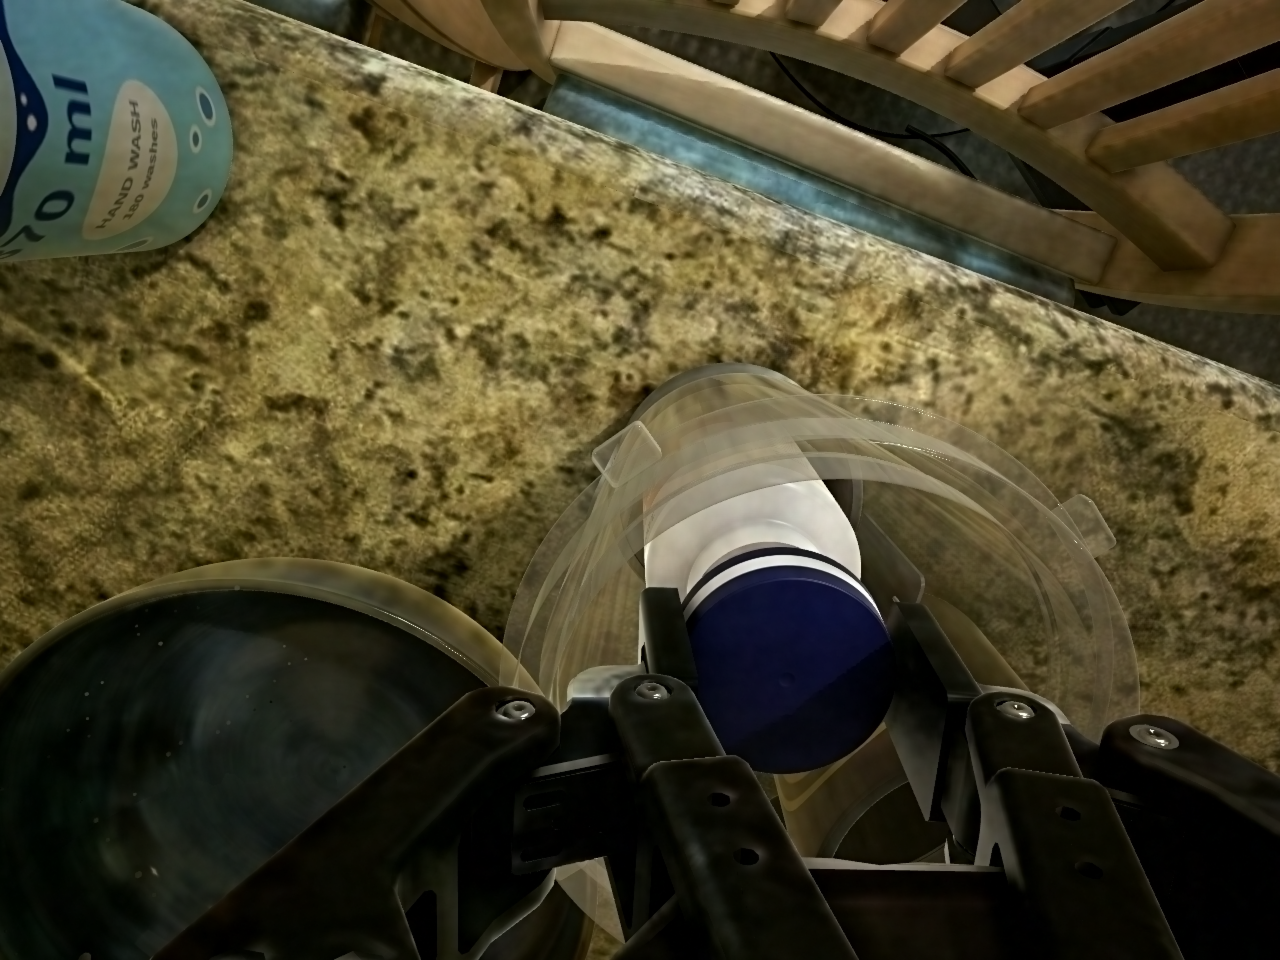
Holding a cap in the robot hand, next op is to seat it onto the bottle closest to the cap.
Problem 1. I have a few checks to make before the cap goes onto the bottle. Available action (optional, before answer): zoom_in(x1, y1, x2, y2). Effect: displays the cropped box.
zoom_in(570, 490, 940, 860)
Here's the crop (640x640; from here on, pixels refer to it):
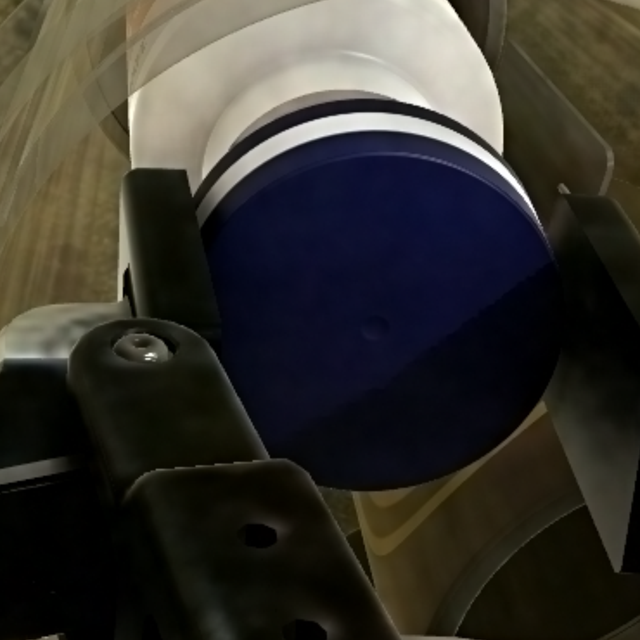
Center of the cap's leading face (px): (356, 267)
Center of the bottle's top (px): (338, 212)
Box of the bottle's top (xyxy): [208, 88, 469, 329]
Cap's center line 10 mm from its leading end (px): (369, 312)
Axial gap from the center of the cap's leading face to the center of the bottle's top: 17.9 mm
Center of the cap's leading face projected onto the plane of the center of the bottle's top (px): (334, 200)

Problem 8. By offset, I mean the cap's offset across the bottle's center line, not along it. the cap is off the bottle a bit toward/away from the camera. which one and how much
toward, 1.7 mm

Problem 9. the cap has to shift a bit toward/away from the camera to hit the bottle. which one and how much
away, 1.7 mm

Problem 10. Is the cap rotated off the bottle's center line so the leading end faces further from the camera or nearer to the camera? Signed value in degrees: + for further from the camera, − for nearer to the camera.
0
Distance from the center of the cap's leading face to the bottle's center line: 1.7 mm
